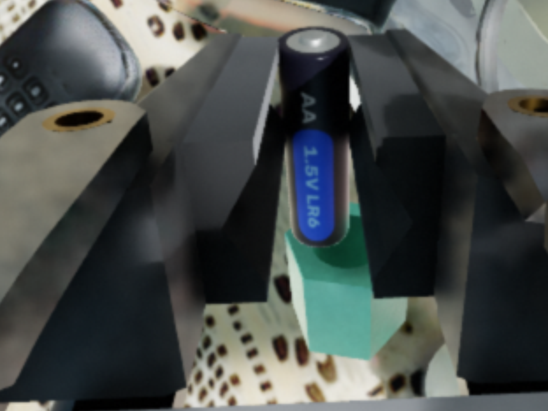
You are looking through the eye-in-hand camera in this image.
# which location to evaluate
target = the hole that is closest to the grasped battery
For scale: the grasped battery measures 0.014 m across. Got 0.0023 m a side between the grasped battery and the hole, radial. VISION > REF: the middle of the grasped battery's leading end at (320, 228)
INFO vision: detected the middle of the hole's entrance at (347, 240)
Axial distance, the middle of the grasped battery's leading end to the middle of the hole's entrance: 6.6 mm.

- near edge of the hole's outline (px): (348, 268)
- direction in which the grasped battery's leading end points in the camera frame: [0.01, 0.79, 0.61]
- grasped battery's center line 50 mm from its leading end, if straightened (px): (309, 37)
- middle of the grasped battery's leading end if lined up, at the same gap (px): (346, 221)
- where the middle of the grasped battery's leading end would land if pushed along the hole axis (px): (321, 246)
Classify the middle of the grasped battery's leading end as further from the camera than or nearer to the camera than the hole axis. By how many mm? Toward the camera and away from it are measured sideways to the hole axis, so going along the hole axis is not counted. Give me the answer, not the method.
nearer, 2.0 mm
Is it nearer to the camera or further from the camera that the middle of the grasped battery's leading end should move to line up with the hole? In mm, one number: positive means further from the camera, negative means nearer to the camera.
2.0
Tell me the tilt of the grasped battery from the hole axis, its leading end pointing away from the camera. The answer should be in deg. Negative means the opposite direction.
-1
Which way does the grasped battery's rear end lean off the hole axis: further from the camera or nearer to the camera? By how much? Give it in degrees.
further, 1°
